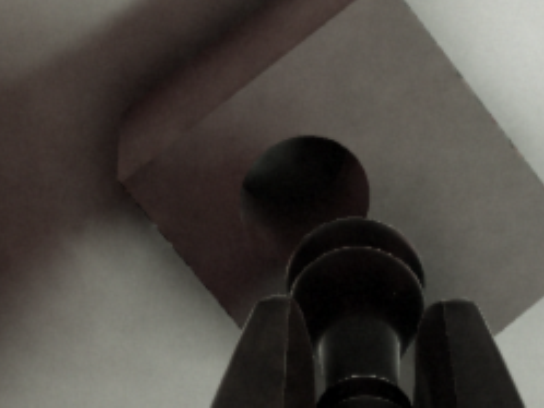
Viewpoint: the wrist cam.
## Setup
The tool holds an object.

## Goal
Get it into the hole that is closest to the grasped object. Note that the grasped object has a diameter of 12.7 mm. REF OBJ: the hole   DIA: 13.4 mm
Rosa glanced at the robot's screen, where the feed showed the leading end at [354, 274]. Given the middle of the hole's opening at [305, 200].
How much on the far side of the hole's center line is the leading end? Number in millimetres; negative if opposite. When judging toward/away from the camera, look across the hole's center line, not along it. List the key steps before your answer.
Leading end at [354, 274], hole at [305, 200]
Gap along the axis ≈ 11.1 mm
Pushed straight in, it lands at [334, 220]
Its miss has a component of 29.4 px further from the camera
Scale that way ≈ 9.38 px/mm
Offset = 29.4 / 9.38 = 3.1 mm
So: 3.1
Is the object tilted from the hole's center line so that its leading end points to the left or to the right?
right
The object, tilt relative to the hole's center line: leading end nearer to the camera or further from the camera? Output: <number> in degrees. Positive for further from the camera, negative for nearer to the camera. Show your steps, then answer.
Leading end at [354, 274]
10 mm back along its center line: [359, 354]
If it were straight, that would be at [376, 334]
The difference has a component of 14.7 px further from the camera
At about 11.22 px/mm, that's 14.7 / 11.22 = 1.3 mm
Its back end leans asin(1.3 / 10) = 7° that way, so its leading end points nearer to the camera
So: -7
